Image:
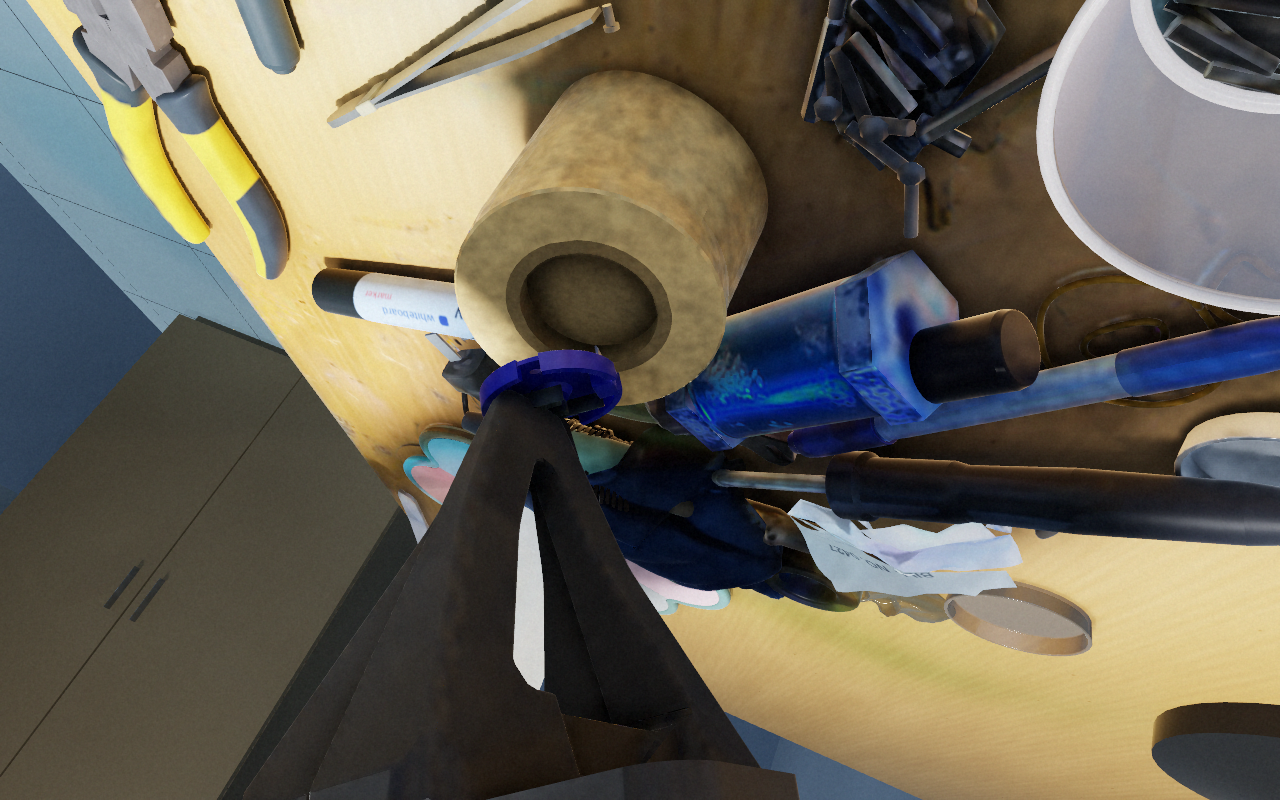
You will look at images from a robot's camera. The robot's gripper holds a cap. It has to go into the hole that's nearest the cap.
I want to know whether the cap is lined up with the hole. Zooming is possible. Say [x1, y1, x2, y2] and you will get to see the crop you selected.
[340, 180, 710, 550]
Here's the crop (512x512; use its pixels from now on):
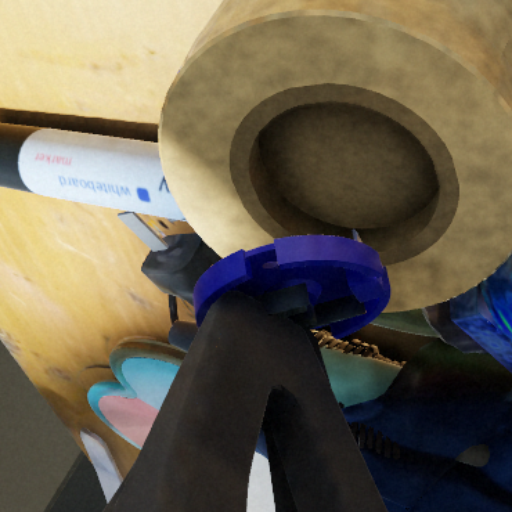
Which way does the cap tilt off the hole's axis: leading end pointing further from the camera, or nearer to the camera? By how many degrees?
Nearer, 12 degrees
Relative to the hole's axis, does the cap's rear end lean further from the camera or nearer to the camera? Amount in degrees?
Further, 12 degrees
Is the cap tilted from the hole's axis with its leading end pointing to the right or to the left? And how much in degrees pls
Left, 24 degrees
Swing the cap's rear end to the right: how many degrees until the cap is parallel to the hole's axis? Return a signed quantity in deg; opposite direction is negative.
-24
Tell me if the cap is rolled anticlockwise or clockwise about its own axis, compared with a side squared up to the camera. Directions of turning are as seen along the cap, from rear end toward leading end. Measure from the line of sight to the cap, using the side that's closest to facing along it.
Anticlockwise
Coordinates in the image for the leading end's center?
(285, 255)
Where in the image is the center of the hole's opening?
(343, 182)
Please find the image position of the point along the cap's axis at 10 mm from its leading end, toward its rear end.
(296, 317)
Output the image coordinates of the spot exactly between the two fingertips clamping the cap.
(267, 313)
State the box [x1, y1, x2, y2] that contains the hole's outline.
[248, 101, 439, 254]
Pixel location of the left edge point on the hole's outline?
(250, 152)
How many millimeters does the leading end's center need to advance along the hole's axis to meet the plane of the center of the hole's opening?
17 mm
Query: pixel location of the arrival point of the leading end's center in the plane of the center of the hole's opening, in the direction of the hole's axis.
(310, 178)
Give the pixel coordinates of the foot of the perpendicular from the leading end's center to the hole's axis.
(320, 259)
